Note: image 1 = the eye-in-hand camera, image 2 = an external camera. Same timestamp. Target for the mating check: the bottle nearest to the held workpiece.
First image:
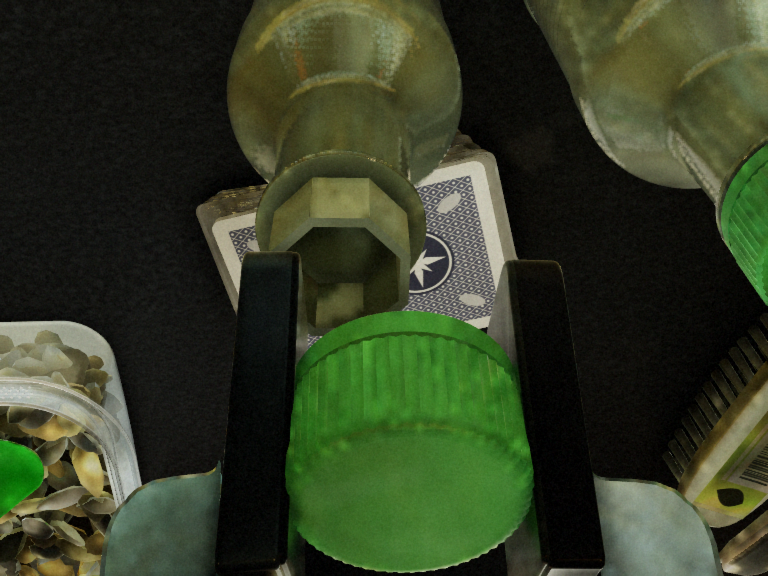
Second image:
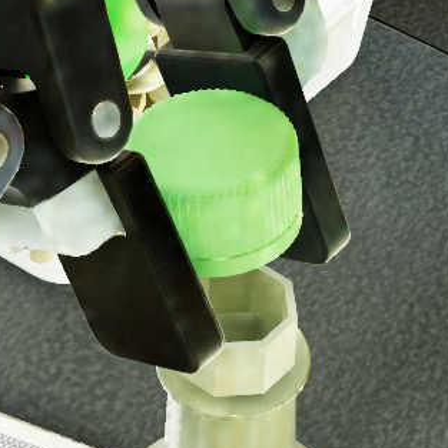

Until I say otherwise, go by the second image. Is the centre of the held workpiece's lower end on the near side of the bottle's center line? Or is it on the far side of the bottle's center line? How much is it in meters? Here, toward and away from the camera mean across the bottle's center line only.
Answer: 0.007 m to the near side
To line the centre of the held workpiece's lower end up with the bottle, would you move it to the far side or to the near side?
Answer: Far side
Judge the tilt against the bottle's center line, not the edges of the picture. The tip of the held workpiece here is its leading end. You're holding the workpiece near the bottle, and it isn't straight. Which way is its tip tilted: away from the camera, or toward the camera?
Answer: toward
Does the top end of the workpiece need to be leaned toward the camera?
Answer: Yes
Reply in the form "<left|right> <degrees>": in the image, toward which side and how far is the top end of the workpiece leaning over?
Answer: left 5
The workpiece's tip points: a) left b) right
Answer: b
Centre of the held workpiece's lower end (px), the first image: x=403, y=394
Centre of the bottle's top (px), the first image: x=338, y=279
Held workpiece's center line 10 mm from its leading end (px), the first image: x=407, y=463
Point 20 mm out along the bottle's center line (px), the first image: x=335, y=368
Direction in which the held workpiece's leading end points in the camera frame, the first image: [-0.02, -0.64, 0.76]
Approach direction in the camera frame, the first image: [-0.02, -0.55, 0.83]
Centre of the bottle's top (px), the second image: x=235, y=302
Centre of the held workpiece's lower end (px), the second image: x=216, y=219
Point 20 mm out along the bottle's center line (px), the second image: x=238, y=217
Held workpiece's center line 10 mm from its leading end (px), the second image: x=211, y=168
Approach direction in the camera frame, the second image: [-0.09, 0.68, 0.72]
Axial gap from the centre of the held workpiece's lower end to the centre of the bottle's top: 0.027 m
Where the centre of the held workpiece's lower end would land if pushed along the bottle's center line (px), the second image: x=213, y=335
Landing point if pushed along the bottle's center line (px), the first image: x=395, y=268
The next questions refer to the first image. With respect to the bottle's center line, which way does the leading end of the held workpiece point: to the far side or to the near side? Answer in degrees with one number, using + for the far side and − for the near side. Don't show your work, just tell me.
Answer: -7
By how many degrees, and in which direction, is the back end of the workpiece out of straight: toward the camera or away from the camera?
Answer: 7°, away from the camera
